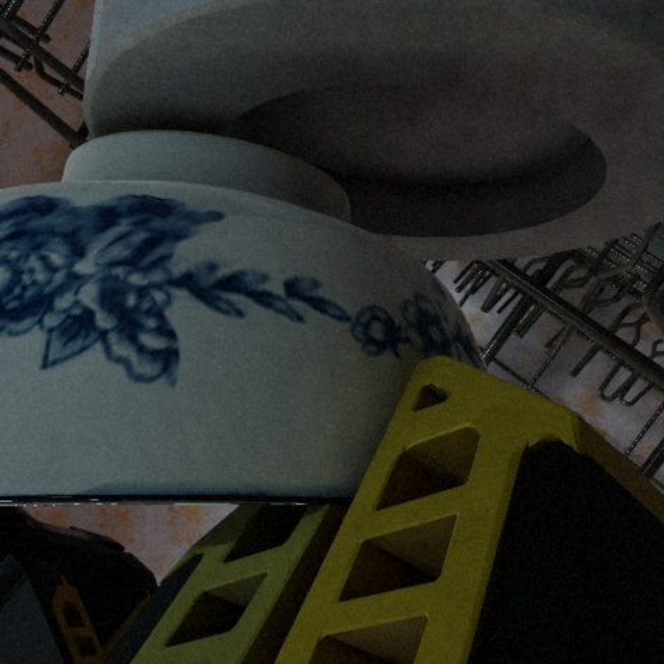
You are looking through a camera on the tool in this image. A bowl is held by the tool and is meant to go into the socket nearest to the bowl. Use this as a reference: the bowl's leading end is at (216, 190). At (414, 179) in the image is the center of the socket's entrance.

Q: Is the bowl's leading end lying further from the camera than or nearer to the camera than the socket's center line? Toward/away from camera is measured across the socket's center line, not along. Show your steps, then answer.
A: Leading end at (216, 190), socket at (414, 179)
Gap along the axis ≈ 3.1 mm
Pushed straight in, it lands at (217, 174)
Its miss has a component of 16.1 px further from the camera
Scale that way ≈ 2.03 px/mm
Offset = 16.1 / 2.03 = 7.9 mm
Answer: Further
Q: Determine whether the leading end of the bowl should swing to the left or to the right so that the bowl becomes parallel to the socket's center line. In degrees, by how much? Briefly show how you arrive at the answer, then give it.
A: Leading end at (216, 190)
50 mm back along its center line: (188, 465)
If it were straight, that would be at (190, 465)
The difference has a component of 1.4 px to the left
At about 6.1 px/mm, that's 1.4 / 6.1 = 0.2 mm
Its tail end leans asin(0.2 / 50) = 0° that way
Answer: 0°
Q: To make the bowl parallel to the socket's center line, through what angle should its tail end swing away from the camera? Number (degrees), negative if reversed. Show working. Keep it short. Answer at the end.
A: If it were straight, the bowl would be seen about 70° from end-on
It's seen about 69° from end-on
Its tail end leans 70 - 69 = 1° nearer to the camera, so its leading end points further from the camera
Answer: +1
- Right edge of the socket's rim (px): (591, 199)
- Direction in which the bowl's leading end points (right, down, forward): [0.03, -0.98, 0.20]
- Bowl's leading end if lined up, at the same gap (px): (413, 195)
